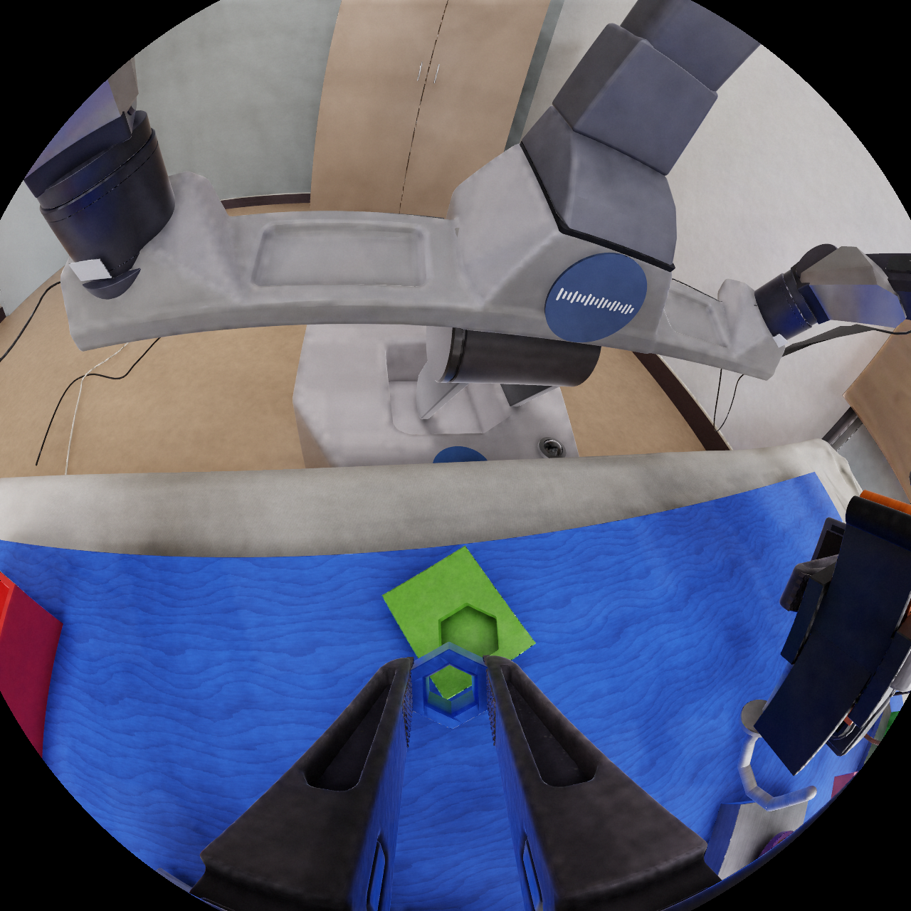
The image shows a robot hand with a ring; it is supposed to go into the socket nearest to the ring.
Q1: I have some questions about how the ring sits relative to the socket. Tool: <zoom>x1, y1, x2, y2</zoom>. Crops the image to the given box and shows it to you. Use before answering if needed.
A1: <zoom>350, 560, 570, 780</zoom>
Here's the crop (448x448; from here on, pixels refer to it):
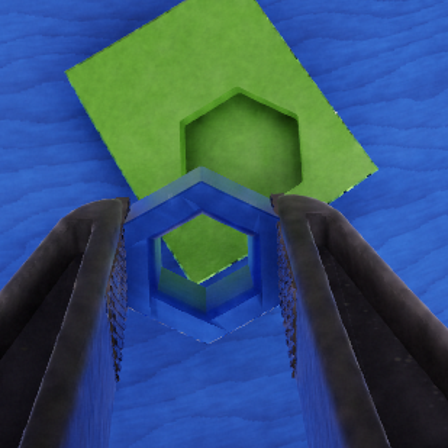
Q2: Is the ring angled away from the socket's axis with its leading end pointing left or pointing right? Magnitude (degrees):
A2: Left, 6 deg
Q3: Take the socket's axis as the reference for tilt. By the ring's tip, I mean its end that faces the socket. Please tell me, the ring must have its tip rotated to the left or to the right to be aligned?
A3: To the right.
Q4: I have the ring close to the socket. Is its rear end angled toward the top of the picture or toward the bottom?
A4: Bottom
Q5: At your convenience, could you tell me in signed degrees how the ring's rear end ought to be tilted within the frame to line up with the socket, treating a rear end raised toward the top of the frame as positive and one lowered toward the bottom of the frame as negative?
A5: +14°
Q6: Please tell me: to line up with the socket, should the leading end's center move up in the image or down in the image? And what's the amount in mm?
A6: Up, 15.8 mm
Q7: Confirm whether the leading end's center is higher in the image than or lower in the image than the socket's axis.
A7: Lower
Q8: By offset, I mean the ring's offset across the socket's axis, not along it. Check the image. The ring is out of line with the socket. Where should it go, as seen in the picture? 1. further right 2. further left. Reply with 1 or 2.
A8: 1
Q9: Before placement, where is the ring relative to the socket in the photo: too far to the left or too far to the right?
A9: It's too far to the left.
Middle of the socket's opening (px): (240, 152)
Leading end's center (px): (204, 241)
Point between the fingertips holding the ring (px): (202, 234)
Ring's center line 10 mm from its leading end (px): (204, 261)
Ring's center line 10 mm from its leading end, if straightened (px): (195, 244)
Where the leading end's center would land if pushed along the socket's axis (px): (221, 236)
